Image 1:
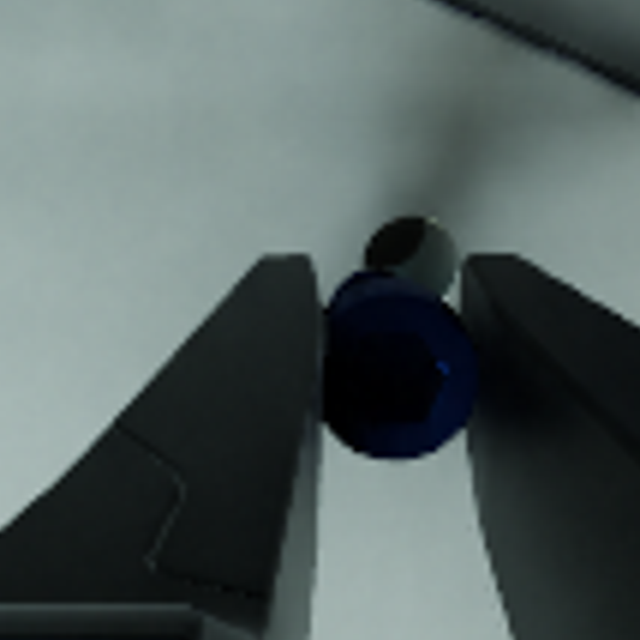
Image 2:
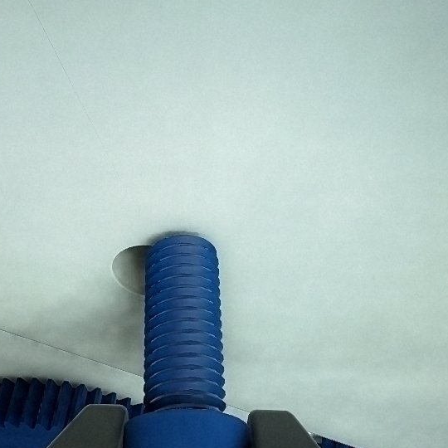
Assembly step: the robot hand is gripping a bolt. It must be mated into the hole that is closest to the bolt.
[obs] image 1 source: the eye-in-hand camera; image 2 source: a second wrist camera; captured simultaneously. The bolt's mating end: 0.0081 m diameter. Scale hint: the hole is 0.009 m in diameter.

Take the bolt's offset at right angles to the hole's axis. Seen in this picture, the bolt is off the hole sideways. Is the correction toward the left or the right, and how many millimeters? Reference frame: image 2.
Toward the left, 3.3 mm
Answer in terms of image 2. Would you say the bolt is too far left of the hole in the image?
No
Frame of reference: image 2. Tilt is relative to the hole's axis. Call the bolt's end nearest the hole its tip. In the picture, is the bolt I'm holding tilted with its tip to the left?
Yes
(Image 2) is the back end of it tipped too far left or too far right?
right
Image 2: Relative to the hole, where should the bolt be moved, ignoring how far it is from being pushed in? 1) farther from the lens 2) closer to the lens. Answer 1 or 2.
1
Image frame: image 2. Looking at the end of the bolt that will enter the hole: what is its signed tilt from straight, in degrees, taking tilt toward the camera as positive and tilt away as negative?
7°
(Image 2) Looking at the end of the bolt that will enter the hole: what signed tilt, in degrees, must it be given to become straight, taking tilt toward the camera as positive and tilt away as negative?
-7°
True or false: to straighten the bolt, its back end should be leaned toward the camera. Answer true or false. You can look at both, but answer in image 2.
true
